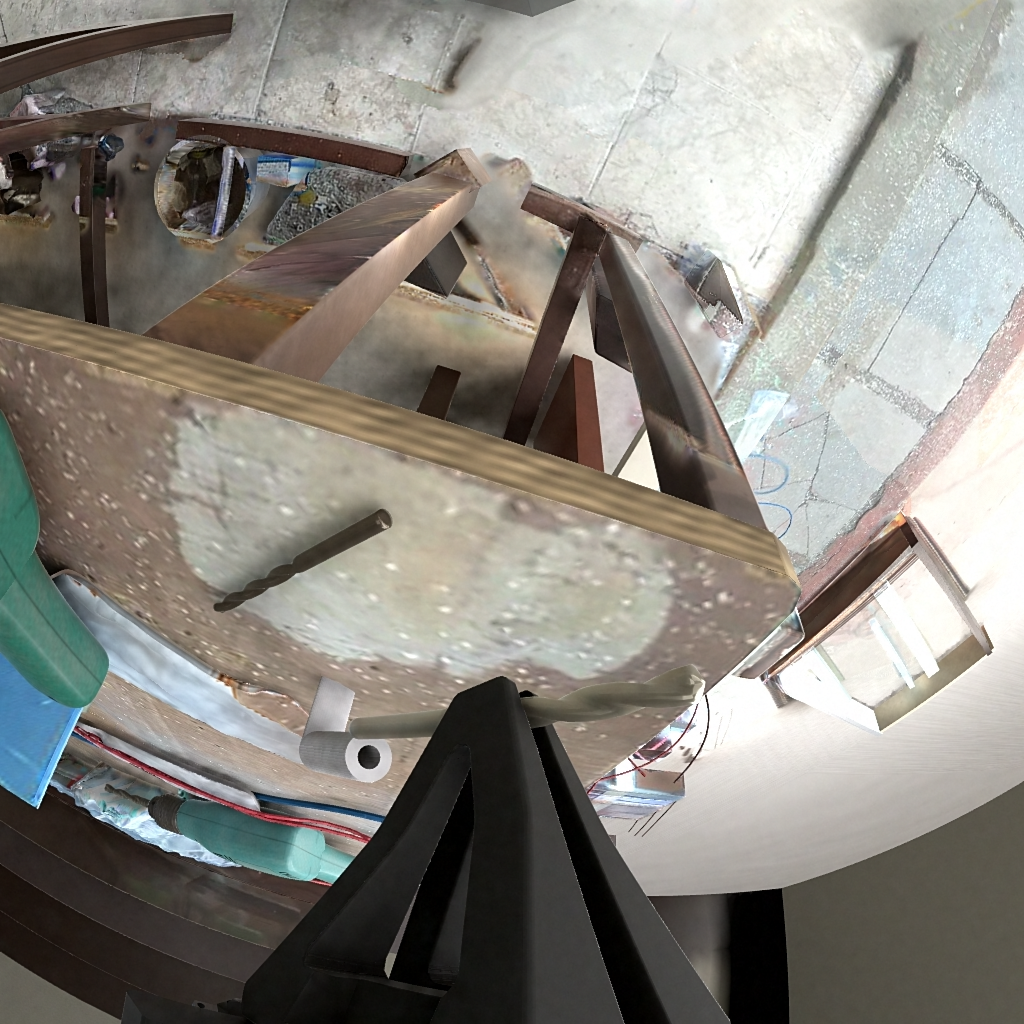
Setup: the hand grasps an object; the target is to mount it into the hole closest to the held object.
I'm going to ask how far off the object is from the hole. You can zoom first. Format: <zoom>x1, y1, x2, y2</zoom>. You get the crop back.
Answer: <zoom>280, 650, 430, 800</zoom>
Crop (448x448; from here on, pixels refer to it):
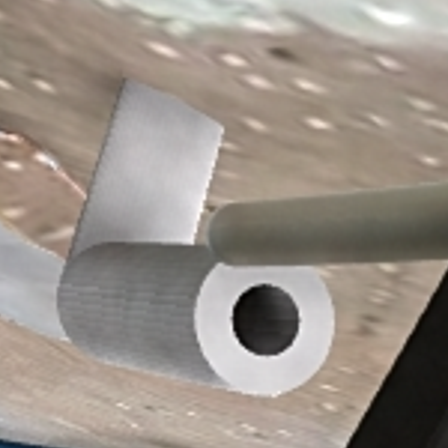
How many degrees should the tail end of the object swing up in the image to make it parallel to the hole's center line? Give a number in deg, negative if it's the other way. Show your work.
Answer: Leading end at (234,235)
30 mm back along its center line: (421,222)
If it were straight, that would be at (390,231)
The difference has a component of 10.9 px up in the image
At about 12.58 px/mm, that's 10.9 / 12.58 = 0.9 mm
Its tail end leans asin(0.9 / 30) = 2° that way, so its leading end points down in the image
=> -2
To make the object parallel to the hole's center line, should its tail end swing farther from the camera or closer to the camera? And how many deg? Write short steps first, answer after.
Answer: Leading end at (234,235)
30 mm back along its center line: (421,222)
If it were straight, that would be at (390,231)
The difference has a component of 31.9 px farther from the camera
At about 11.19 px/mm, that's 31.9 / 11.19 = 2.9 mm
Its tail end leans asin(2.9 / 30) = 6° that way, so its leading end points closer to the camera
=> closer, 6°
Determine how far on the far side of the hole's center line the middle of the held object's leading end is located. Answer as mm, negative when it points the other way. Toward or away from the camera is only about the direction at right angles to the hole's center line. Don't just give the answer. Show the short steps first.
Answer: Leading end at (234,235), hole at (266,320)
Gap along the axis ≈ 4.6 mm
Pushed straight in, it lands at (214,235)
Its miss has a component of 51.9 px closer to the camera
Scale that way ≈ 9.47 px/mm
Offset = 51.9 / 9.47 = 5.5 mm
=> -5.5
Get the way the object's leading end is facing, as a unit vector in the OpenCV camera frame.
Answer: [-0.71, 0.35, 0.61]
